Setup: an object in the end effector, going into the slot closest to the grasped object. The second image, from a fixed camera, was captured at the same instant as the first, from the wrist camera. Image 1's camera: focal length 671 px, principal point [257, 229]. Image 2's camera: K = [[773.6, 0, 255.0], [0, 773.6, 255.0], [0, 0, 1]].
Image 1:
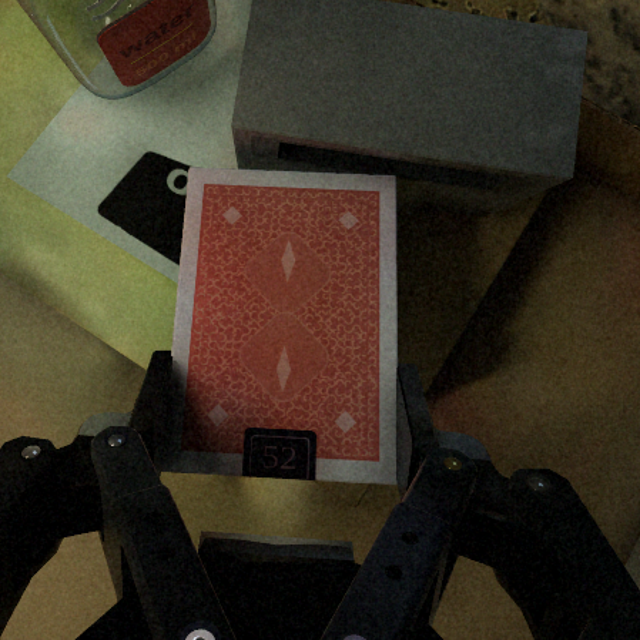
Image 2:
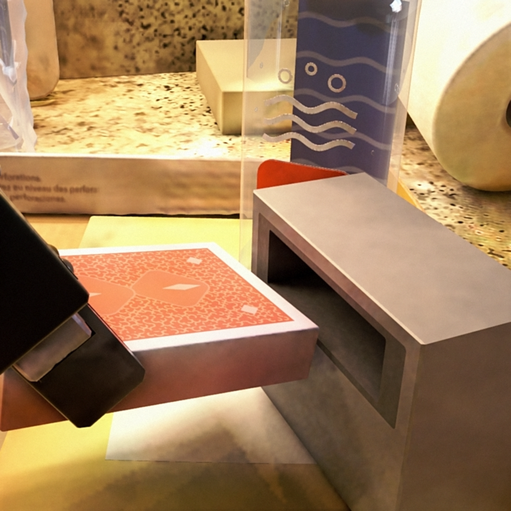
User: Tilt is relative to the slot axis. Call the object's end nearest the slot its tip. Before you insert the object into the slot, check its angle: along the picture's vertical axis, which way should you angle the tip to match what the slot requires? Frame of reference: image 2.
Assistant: Up
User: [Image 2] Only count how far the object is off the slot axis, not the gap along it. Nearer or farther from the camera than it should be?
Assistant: farther
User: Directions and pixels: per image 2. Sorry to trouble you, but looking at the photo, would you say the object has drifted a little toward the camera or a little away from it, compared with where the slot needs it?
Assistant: away
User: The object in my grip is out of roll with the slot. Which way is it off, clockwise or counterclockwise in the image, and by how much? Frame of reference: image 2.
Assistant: Counterclockwise, by 1.6°.
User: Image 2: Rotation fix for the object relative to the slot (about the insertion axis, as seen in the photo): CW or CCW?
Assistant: CW
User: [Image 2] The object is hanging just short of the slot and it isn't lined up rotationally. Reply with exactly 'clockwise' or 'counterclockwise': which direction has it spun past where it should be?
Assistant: counterclockwise
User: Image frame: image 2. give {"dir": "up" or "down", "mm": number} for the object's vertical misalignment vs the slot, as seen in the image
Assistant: {"dir": "up", "mm": 5.0}
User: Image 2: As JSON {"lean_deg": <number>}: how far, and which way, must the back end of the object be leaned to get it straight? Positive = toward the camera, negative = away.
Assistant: {"lean_deg": -11.0}
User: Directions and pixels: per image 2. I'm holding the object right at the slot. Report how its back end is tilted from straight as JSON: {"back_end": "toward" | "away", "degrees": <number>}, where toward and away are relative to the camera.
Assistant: {"back_end": "toward", "degrees": 11.0}
